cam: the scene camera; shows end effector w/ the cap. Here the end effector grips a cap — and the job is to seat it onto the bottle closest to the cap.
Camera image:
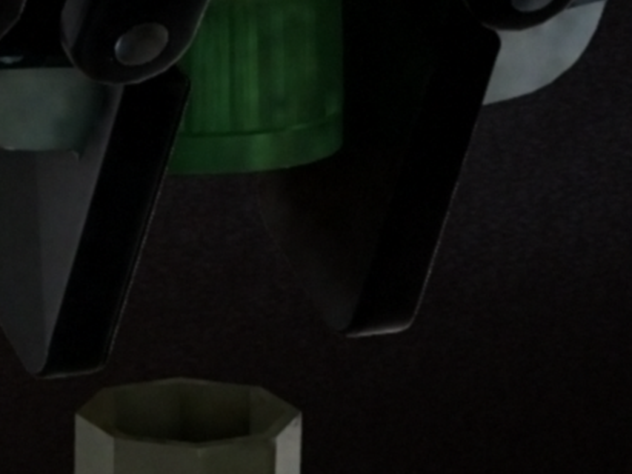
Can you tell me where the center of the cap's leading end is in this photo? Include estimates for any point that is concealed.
(201, 145)

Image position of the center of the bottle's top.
(188, 412)

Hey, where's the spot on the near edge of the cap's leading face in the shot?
(201, 174)

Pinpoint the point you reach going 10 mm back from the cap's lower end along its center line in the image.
(200, 39)

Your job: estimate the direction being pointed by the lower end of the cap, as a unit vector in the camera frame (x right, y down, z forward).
[0.01, 0.97, 0.22]

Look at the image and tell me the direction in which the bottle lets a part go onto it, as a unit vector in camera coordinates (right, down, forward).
[-0.02, 0.96, 0.29]

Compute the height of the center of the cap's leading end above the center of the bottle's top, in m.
0.026

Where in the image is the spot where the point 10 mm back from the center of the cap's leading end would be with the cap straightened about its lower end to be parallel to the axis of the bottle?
(204, 41)

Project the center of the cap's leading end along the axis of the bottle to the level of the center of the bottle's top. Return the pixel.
(196, 410)

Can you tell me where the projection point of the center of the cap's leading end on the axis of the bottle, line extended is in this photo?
(194, 147)

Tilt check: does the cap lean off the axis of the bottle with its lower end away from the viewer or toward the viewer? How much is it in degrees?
4° toward

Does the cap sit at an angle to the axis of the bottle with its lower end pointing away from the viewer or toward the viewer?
Toward

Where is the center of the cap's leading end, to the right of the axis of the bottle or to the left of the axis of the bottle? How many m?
0.001 m right

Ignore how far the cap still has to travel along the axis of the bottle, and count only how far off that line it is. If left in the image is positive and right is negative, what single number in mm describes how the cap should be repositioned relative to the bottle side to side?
+1 mm

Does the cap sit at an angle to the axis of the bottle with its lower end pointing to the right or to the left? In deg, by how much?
2° right

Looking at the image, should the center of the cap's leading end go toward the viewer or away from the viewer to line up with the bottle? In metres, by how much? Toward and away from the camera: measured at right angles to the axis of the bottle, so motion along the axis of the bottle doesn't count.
0.001 m toward

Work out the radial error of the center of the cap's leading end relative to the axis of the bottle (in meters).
0.001
